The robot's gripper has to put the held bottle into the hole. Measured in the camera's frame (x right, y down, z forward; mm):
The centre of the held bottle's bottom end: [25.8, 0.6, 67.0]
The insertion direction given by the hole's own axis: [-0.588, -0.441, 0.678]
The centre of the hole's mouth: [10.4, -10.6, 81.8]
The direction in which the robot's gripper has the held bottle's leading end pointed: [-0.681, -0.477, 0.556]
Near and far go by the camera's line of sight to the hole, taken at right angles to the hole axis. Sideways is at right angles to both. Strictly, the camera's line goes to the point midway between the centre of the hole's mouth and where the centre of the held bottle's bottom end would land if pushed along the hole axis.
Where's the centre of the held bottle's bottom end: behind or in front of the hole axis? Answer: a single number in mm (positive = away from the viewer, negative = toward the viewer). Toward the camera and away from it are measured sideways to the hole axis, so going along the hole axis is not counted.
2.0

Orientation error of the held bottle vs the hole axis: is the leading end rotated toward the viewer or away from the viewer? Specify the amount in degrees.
9 deg toward

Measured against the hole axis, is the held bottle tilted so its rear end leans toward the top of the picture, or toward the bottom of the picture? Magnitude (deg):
1 deg down
